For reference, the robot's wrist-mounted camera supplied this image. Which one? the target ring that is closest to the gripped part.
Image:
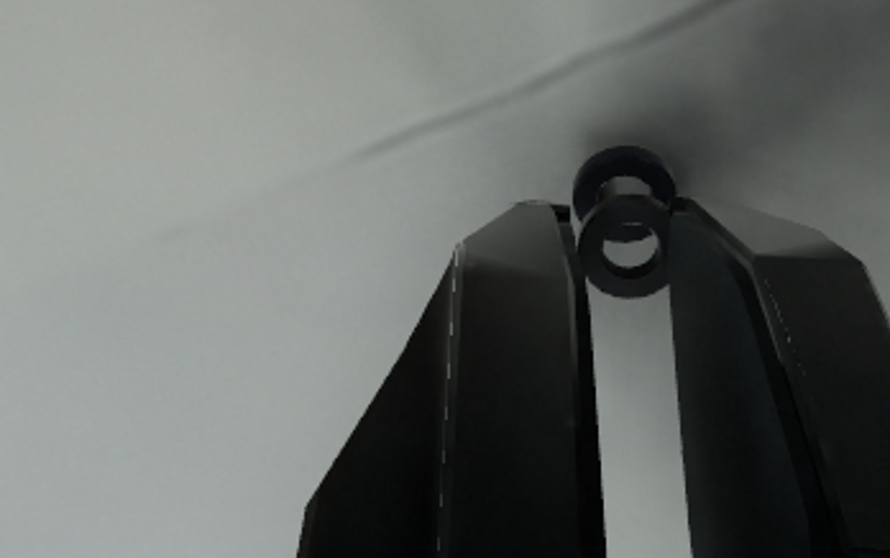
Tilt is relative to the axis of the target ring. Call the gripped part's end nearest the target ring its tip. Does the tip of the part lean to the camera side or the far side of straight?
It leans to the far side, by 11°.
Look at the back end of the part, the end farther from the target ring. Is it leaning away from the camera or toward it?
Toward it
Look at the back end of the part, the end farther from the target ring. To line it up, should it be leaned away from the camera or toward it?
Away
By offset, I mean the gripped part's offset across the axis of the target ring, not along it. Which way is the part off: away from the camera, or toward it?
away
